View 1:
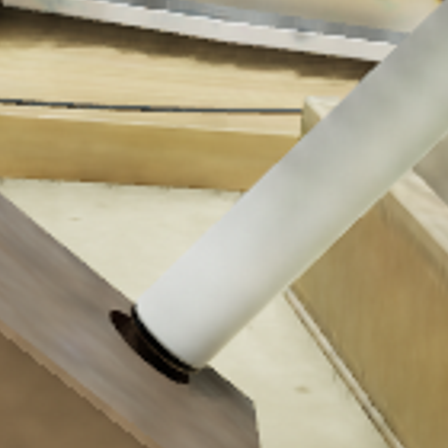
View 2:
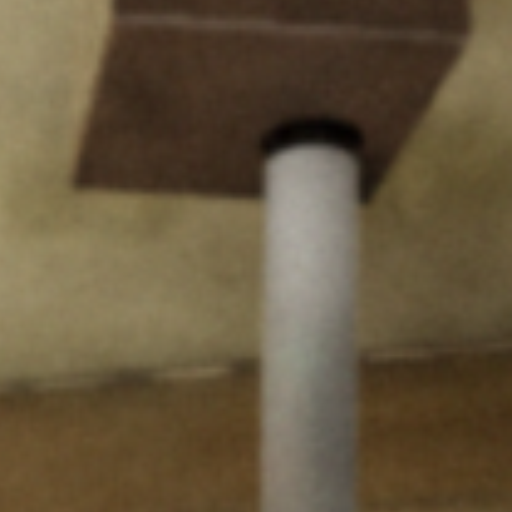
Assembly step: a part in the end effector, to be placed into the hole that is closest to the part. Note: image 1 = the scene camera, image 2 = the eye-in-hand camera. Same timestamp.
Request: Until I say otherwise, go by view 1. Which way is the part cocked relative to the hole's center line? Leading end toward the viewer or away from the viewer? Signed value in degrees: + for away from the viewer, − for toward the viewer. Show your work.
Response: If it were straight, the part would be seen about 76° from end-on
It's seen about 76° from end-on
Its back end leans 76 - 76 = 0°
=> 0

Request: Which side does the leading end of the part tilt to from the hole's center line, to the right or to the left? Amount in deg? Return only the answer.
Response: 2° left

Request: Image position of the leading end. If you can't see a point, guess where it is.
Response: (160, 343)

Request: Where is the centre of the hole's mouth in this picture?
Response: (150, 347)

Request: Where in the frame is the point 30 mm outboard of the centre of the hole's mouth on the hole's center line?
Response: (391, 94)

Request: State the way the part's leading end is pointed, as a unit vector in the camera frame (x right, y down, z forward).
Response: [-0.73, 0.68, 0.12]

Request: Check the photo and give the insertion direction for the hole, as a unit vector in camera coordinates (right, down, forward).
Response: [-0.70, 0.70, 0.13]

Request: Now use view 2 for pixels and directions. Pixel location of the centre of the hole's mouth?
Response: (311, 141)

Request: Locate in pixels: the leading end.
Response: (311, 152)

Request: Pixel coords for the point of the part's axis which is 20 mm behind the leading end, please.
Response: (309, 369)

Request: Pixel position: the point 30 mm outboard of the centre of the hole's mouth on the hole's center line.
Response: (313, 467)

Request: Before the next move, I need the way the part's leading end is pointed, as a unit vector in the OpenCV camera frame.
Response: [0.04, -0.98, 0.19]

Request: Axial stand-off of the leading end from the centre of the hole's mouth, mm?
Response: 0.8 mm

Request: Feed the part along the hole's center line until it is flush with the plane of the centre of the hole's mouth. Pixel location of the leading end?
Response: (311, 143)

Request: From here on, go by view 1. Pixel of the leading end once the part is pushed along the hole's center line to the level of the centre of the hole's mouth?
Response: (154, 350)

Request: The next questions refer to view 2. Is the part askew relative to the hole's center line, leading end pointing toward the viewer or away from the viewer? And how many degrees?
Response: 2° toward

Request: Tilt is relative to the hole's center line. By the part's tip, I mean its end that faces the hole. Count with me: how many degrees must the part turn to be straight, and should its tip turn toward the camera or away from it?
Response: 2 degrees, away from the camera.

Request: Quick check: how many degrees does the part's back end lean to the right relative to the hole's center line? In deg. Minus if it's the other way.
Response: -1

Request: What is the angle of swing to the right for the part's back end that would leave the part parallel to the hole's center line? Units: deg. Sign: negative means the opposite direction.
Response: 1
